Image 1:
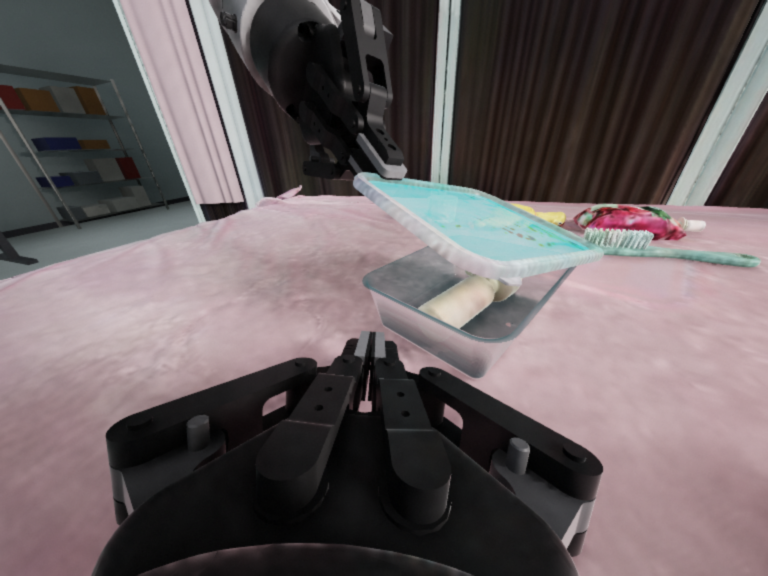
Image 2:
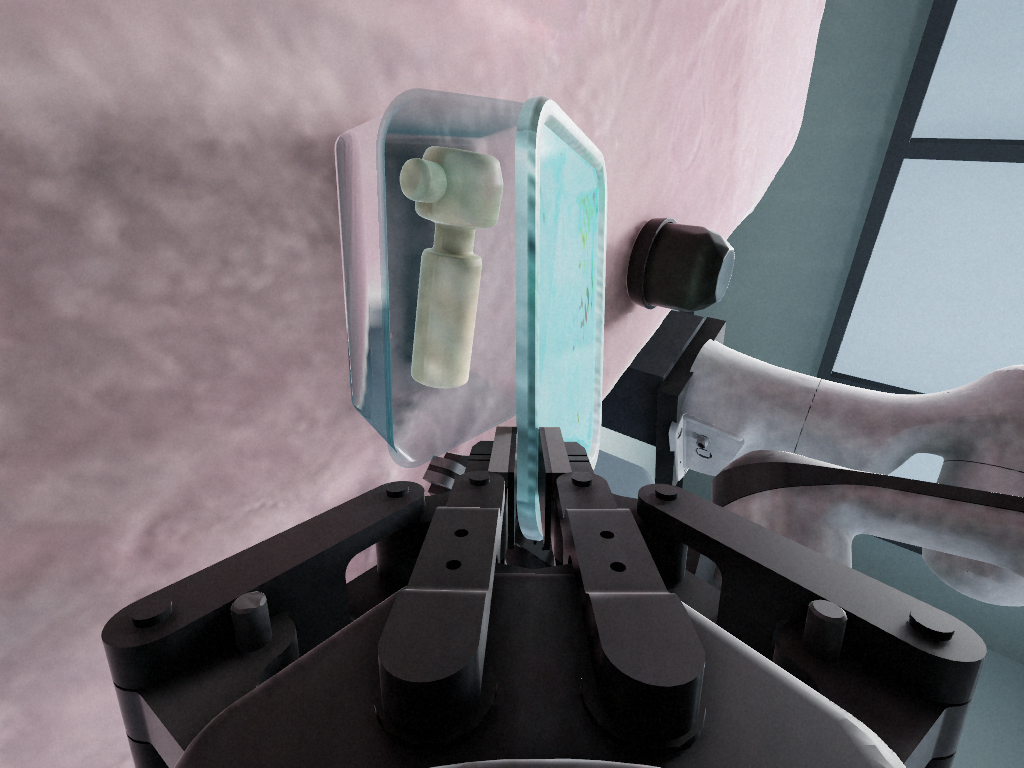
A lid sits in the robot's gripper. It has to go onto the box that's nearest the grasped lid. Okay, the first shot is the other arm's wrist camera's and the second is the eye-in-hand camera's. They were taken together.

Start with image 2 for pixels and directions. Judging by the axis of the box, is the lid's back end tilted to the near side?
No

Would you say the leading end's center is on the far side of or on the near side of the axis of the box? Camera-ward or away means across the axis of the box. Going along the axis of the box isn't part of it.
Far side

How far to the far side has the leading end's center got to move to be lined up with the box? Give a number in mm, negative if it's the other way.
-8.3

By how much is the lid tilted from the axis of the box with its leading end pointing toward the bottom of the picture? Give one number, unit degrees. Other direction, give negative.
13

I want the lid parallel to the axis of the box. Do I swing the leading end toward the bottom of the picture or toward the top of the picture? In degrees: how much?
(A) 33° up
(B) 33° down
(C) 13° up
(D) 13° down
C

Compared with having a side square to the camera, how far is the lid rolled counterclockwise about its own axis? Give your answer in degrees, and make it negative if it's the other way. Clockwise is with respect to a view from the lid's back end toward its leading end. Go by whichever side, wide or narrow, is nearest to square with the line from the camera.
4

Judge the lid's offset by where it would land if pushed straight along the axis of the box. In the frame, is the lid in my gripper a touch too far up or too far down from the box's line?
down

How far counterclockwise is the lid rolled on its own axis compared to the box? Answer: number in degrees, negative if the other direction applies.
-8

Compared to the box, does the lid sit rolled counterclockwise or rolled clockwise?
Clockwise
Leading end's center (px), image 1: [481, 221]
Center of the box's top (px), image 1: [472, 268]
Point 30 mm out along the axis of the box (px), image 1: [477, 230]
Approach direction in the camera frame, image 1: [0.04, 0.87, 0.49]
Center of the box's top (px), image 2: [483, 286]
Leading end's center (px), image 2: [564, 324]
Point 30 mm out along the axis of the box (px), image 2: [539, 300]
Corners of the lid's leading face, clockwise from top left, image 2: [509, 58], [596, 159], [591, 455], [517, 568]
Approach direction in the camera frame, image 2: [-0.79, -0.29, 0.53]
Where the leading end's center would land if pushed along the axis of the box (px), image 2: [491, 305]
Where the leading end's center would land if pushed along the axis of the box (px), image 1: [473, 274]
